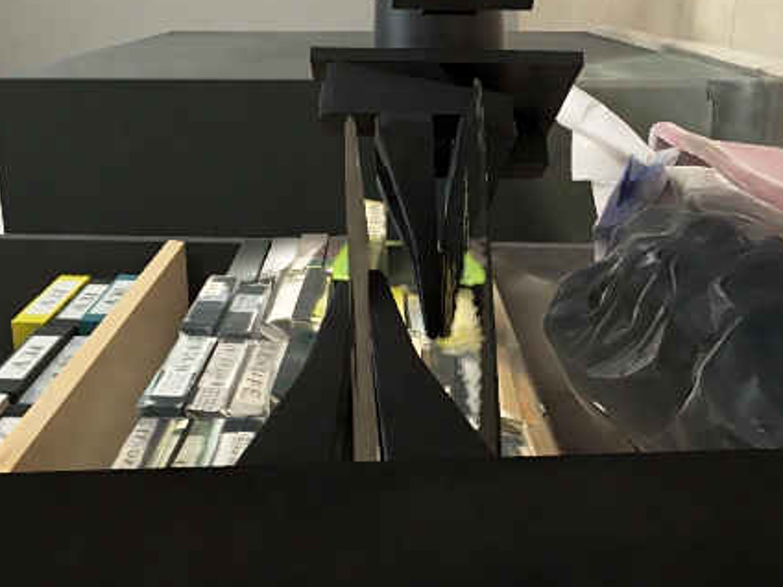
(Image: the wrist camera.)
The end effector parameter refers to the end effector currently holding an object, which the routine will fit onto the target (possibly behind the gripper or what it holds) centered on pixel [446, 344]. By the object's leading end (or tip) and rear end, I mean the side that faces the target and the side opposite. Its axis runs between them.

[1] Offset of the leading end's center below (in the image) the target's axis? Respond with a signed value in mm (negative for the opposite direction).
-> -4
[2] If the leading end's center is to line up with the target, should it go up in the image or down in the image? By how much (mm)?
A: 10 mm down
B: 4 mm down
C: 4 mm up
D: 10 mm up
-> B
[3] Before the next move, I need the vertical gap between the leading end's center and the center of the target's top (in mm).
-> 23 mm
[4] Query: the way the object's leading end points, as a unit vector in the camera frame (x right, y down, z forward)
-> [1.00, -0.05, -0.03]
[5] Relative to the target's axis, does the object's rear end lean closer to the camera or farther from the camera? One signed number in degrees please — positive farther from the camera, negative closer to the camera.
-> 0
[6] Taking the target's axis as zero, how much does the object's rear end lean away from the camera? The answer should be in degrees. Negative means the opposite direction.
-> 0
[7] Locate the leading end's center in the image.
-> x=371, y=331
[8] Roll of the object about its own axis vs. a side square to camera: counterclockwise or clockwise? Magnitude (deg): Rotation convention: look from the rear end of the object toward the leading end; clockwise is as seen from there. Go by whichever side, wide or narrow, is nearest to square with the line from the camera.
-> Counterclockwise, 1°
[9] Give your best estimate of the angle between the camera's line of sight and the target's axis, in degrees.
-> 85°
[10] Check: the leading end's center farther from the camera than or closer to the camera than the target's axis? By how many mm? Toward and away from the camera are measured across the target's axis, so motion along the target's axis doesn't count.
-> Unclear from this view: somewhere between 7 mm farther and 35 mm farther. I'd look again from closer, or from another side.
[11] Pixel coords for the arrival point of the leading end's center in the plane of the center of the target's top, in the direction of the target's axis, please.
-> x=442, y=332
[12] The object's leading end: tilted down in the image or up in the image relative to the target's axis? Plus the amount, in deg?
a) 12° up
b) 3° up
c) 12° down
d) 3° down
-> b
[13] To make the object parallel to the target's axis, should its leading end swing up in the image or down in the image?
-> Down
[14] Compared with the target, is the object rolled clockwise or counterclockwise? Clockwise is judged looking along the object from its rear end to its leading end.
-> Clockwise
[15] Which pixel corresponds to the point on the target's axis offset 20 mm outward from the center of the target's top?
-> x=381, y=343
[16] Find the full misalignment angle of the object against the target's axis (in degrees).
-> 3°
